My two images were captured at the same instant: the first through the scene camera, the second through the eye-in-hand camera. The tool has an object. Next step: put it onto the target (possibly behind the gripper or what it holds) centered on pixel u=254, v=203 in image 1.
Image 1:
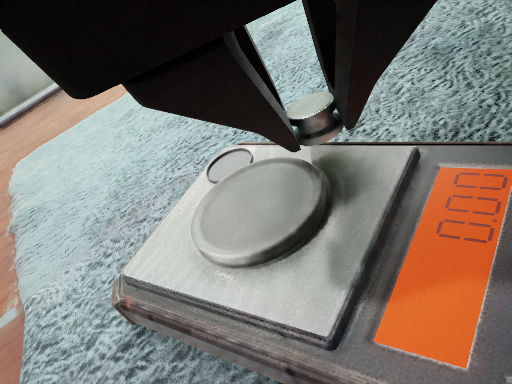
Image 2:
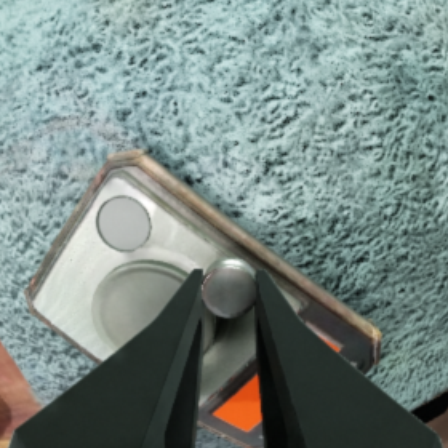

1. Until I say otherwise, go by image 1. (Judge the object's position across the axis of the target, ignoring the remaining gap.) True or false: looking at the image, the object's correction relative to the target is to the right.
False
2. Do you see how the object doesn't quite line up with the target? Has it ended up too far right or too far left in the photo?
It's ended up too far right.
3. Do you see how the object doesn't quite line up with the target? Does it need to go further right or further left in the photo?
It needs to go further left.
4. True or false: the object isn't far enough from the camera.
False
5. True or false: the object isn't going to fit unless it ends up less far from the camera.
True
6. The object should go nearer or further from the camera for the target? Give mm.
Nearer, 16.3 mm.
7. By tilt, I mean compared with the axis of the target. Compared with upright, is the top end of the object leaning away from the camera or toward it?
away
